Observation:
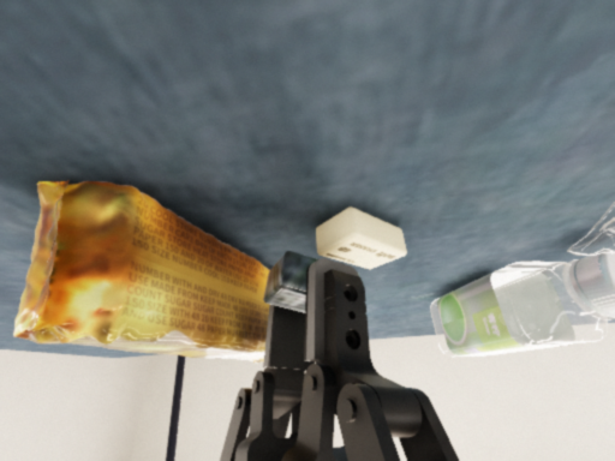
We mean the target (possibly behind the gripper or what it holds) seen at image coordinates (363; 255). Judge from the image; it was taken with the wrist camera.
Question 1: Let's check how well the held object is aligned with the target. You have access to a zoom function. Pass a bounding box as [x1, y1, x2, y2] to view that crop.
[150, 60, 510, 420]
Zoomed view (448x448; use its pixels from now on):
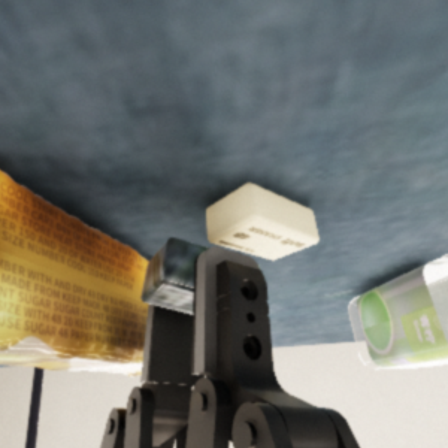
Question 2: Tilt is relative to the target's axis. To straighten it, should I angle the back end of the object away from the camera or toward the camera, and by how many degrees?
Away from the camera, 6 degrees
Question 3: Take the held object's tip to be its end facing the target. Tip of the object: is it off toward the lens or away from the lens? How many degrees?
Away from the lens, 6°
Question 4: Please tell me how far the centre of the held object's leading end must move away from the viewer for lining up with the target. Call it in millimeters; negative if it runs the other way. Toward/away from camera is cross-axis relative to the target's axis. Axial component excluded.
7
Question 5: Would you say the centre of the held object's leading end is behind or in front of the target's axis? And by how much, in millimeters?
In front, 7 mm
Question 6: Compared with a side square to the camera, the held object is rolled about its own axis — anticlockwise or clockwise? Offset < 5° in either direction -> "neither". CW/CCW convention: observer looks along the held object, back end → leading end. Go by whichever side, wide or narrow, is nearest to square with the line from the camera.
Clockwise
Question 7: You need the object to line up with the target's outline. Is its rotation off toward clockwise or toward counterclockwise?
It's off toward counterclockwise.
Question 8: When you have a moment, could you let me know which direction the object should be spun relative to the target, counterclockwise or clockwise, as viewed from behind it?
Clockwise
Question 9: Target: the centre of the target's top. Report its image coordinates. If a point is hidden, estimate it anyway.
(264, 243)
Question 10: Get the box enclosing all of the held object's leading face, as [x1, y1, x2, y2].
[146, 233, 262, 284]
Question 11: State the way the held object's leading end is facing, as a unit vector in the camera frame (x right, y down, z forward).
[0.11, -0.83, 0.55]
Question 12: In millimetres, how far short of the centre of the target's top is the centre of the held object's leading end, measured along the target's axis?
8 mm
